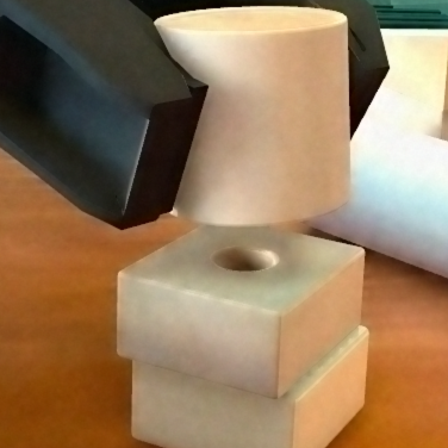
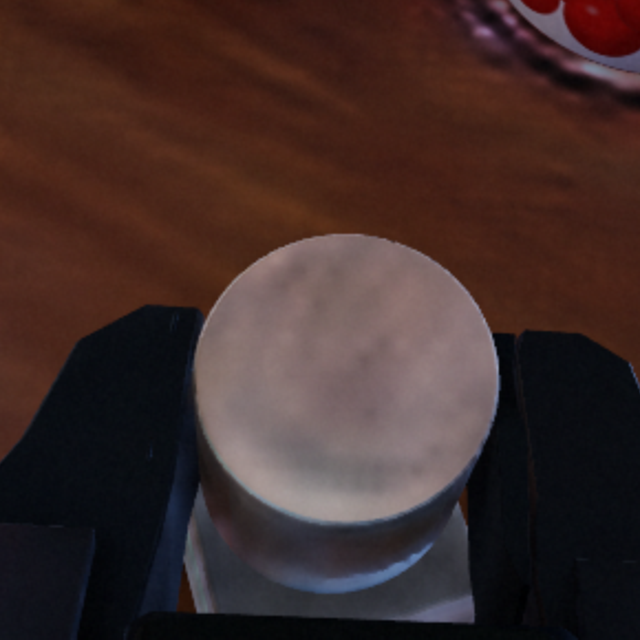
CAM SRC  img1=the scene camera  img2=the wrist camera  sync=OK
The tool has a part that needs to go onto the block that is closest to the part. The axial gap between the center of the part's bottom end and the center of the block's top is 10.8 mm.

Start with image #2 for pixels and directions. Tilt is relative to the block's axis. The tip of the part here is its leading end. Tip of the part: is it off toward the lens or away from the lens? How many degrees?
Away from the lens, 5.4°
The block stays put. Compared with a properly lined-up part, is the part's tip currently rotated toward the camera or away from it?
The tip is rotated 5.4° away from the camera.
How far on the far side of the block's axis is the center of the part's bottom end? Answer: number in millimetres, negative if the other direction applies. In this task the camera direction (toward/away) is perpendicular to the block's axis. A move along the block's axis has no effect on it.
2
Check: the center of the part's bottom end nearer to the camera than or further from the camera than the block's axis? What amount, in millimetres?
2 mm further
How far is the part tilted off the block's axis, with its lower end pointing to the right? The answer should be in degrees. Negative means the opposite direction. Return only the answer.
-1.3
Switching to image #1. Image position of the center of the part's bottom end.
(257, 199)
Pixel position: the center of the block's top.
(246, 258)
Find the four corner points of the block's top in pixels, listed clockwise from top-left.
(113, 272), (217, 213), (368, 246), (282, 314)
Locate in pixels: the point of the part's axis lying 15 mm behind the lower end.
(254, 108)
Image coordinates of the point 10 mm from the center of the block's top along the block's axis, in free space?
(249, 201)
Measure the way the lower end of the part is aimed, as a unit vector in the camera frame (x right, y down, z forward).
[0.01, 0.98, 0.21]
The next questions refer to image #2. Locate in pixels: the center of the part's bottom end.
(332, 460)
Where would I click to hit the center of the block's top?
(328, 511)
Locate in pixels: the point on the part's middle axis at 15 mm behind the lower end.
(340, 418)
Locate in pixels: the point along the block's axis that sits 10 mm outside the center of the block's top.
(331, 479)
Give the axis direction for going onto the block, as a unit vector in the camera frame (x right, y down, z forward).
[-0.13, 0.59, 0.80]
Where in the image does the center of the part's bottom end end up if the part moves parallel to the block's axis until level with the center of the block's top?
(328, 495)
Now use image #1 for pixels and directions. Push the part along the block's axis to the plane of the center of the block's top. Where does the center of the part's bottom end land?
(255, 262)
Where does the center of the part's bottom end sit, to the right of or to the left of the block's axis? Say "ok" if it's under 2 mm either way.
ok
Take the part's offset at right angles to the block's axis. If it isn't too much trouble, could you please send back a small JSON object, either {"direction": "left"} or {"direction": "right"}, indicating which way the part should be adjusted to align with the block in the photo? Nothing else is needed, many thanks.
{"direction": "left"}
